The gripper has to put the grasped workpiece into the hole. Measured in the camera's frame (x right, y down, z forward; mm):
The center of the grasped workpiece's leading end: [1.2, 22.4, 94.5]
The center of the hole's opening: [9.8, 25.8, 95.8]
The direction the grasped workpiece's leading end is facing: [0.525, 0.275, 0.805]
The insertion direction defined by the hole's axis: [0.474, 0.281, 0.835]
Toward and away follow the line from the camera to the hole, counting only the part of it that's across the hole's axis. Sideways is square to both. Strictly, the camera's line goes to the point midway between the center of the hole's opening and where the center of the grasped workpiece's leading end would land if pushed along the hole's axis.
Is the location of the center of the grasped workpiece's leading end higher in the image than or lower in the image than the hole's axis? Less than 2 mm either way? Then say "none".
none
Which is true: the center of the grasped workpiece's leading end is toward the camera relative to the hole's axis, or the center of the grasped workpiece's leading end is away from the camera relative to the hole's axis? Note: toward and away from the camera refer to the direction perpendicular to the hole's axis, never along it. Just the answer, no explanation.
Away
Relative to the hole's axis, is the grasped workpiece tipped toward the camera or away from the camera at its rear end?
Away
